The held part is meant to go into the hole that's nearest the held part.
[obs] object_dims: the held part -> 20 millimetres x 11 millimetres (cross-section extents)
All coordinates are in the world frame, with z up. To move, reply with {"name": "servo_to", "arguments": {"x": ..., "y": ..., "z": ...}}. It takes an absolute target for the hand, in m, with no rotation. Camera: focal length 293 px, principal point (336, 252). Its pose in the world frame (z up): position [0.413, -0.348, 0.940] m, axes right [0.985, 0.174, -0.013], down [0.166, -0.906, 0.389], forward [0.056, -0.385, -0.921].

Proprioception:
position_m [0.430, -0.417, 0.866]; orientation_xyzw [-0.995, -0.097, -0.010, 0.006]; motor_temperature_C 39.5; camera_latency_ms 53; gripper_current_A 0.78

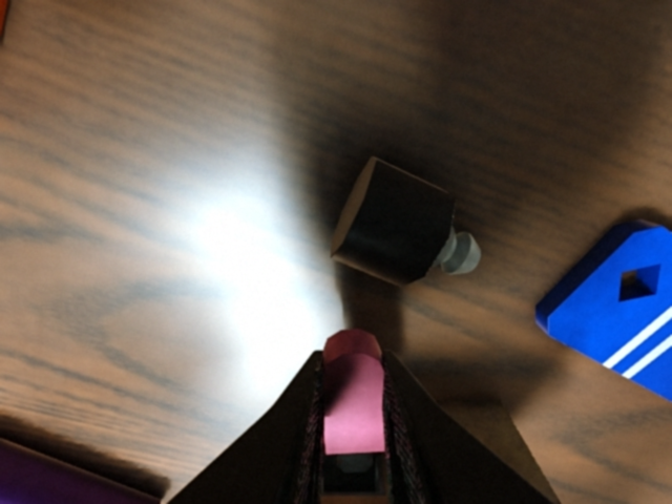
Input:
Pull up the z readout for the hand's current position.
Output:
0.866 m
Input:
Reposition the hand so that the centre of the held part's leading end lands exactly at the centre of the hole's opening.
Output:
{"name": "servo_to", "arguments": {"x": 0.428, "y": -0.418, "z": 0.868}}
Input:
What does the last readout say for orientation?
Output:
[-0.995, -0.097, -0.010, 0.006]
